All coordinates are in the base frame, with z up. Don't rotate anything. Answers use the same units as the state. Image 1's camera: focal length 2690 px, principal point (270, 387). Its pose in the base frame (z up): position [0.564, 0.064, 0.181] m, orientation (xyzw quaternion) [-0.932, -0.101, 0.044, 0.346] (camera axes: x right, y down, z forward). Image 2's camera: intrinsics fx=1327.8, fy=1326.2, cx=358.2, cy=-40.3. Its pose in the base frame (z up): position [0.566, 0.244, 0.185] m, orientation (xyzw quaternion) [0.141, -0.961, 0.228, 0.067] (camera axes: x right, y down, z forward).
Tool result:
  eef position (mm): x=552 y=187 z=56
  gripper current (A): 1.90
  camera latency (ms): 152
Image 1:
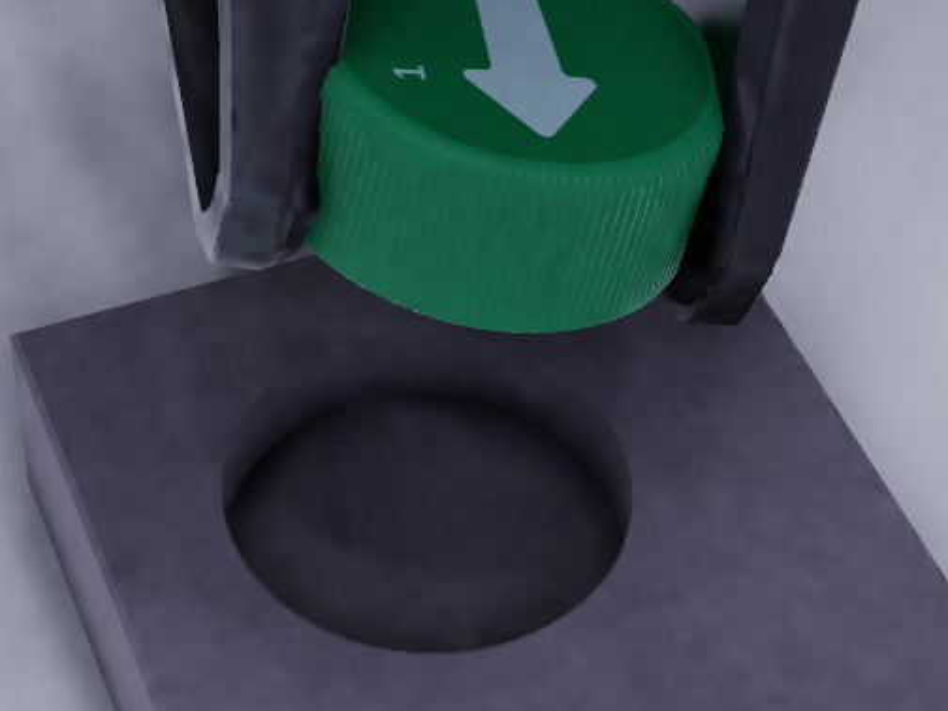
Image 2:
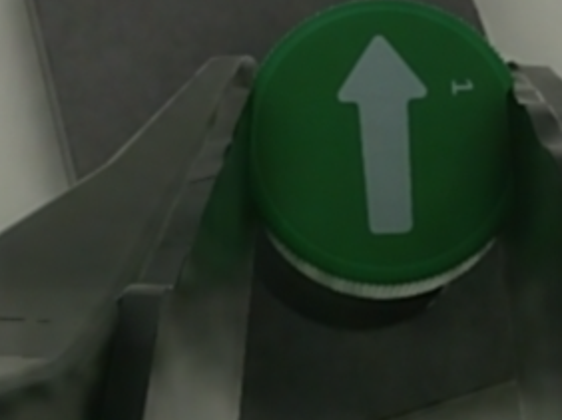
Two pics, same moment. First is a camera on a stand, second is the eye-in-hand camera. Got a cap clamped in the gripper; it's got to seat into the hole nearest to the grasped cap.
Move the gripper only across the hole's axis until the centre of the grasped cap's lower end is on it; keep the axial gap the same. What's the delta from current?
x=-2 y=-3 z=0
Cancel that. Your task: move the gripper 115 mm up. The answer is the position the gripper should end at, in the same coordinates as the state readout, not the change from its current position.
x=552 y=187 z=171
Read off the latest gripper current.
1.90 A
